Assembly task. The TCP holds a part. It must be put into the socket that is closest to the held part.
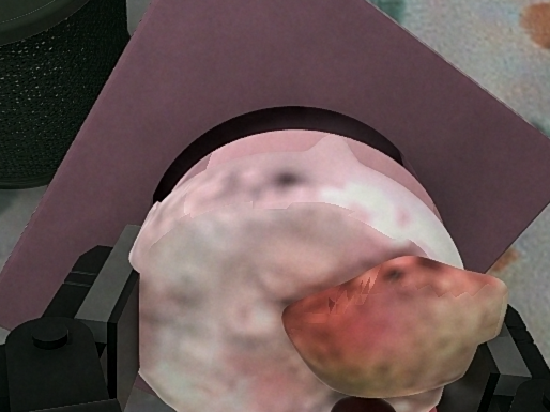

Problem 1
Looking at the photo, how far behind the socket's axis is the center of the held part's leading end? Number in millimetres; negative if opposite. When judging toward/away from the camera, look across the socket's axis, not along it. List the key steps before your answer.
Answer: Leading end at (300, 257), socket at (289, 246)
Gap along the axis ≈ 16.7 mm
Pushed straight in, it lands at (293, 223)
Its miss has a component of 21.7 px toward the viewer
Scale that way ≈ 3.71 px/mm
Offset = 21.7 / 3.71 = 5.8 mm
=> -5.8
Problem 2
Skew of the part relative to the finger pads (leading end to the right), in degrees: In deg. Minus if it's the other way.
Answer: 2
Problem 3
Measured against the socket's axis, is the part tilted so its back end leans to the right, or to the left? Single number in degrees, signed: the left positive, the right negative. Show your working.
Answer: Leading end at (300, 257)
30 mm back along its center line: (288, 354)
If it were straight, that would be at (317, 337)
The difference has a component of 32.2 px to the left
At about 5.54 px/mm, that's 32.2 / 5.54 = 5.8 mm
Its back end leans asin(5.8 / 30) = 11° that way, so its leading end points to the right
=> 11
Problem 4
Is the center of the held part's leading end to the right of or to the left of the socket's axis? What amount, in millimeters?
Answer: Right, 2.2 mm
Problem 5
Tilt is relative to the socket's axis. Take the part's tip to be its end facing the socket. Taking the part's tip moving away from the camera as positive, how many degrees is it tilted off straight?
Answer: -6°
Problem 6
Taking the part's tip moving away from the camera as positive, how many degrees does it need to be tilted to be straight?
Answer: 6°
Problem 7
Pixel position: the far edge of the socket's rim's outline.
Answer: (311, 358)
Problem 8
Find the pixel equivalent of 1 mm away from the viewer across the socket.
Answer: 3.6
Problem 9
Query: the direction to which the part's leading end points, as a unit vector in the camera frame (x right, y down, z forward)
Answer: [0.10, -0.61, 0.79]
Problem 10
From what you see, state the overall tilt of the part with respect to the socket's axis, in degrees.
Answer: 13 degrees
